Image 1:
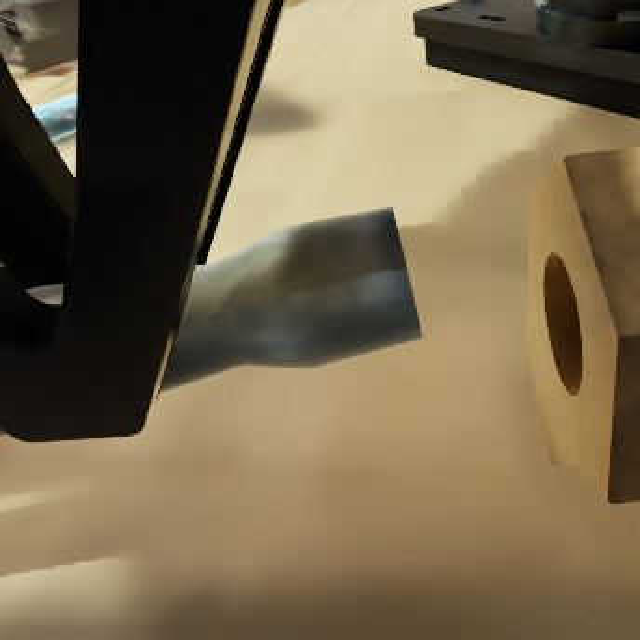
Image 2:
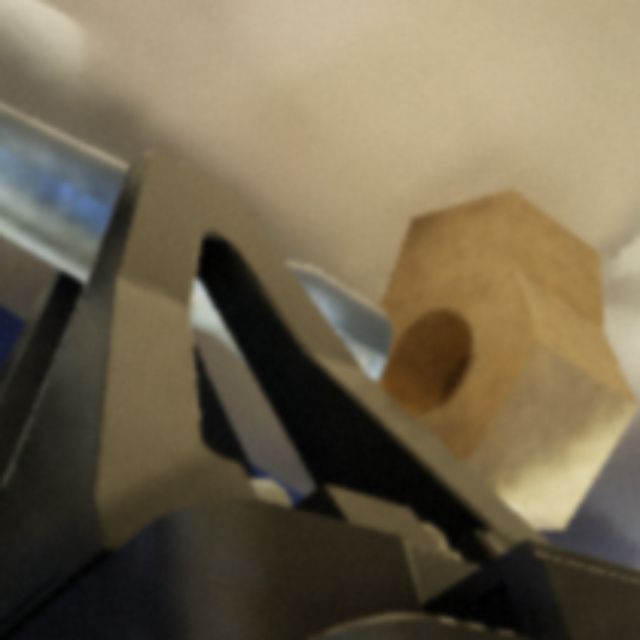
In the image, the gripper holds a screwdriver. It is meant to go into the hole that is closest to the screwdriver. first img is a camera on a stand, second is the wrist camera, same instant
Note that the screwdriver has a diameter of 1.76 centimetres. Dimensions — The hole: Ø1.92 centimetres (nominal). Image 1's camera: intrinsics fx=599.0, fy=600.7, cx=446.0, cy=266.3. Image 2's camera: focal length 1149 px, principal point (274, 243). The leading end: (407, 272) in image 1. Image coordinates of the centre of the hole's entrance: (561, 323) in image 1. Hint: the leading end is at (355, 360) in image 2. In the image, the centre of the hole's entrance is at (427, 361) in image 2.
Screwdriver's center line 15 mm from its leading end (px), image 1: (288, 300)
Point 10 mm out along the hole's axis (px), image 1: (488, 332)
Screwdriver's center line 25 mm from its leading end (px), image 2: (220, 286)
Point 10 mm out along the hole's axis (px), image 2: (385, 336)
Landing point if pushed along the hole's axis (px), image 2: (441, 409)
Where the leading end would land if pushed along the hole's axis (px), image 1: (561, 253)

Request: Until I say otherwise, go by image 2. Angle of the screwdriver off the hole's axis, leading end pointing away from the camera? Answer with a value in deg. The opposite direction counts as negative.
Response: -6

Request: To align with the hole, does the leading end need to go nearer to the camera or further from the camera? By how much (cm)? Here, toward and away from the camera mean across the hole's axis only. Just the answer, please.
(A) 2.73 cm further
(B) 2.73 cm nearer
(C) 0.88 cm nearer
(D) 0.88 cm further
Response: D

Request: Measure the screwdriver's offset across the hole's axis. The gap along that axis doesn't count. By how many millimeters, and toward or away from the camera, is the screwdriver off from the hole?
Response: 8.8 mm toward the camera.

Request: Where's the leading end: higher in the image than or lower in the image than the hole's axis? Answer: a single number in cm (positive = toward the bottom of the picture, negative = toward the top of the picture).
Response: 0.55

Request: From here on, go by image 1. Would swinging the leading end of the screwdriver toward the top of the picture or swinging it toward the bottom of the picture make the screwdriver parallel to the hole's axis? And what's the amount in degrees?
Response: 6° down

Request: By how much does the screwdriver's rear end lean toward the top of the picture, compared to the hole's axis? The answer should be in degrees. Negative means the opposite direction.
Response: -6
